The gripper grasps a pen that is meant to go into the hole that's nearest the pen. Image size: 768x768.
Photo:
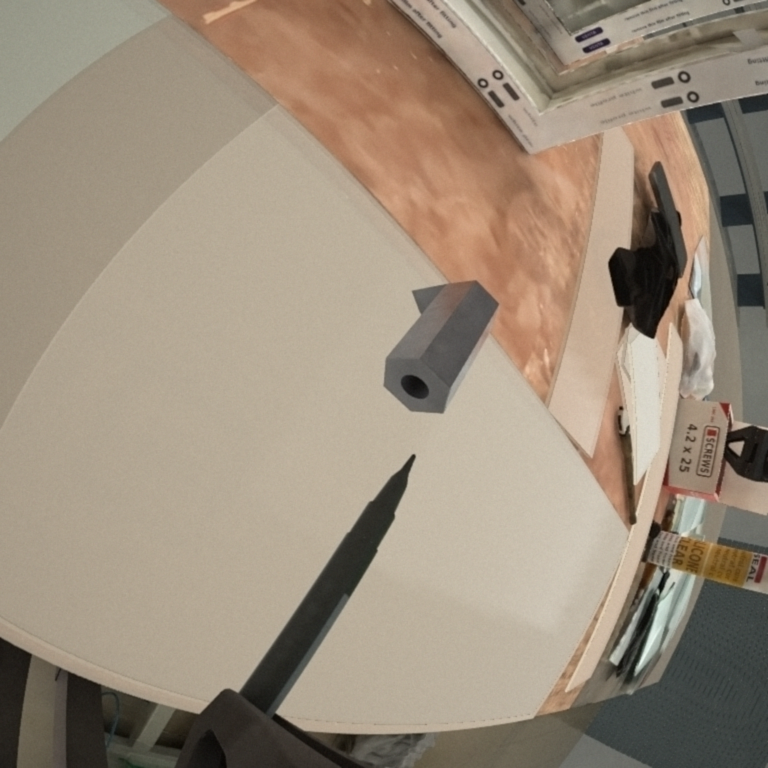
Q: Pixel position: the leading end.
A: (415,453)
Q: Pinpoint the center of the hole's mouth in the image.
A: (414,387)
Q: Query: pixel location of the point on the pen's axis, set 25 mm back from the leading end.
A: (377,516)
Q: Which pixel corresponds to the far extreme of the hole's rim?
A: (409,395)
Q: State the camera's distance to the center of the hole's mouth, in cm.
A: 12.8 cm
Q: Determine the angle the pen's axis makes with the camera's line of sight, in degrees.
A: 57
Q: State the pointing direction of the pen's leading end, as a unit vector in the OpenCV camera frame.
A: [0.47, -0.62, 0.63]
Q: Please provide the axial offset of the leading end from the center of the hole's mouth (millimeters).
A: 15.1
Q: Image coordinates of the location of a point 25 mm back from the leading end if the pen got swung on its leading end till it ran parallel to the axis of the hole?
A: (375,516)
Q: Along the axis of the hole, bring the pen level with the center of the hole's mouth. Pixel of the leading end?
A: (435,420)
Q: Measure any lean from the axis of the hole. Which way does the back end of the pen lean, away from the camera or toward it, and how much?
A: Toward the camera, 2 degrees.
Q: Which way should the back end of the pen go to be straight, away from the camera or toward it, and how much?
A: Away from the camera, 2 degrees.
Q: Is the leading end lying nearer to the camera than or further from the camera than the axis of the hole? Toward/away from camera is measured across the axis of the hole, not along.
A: further
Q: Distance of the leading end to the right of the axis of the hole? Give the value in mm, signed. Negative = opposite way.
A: 11.7
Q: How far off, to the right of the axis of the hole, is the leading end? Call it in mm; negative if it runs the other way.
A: 11.7
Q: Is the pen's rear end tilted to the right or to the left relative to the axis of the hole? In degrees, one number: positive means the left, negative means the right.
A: -1
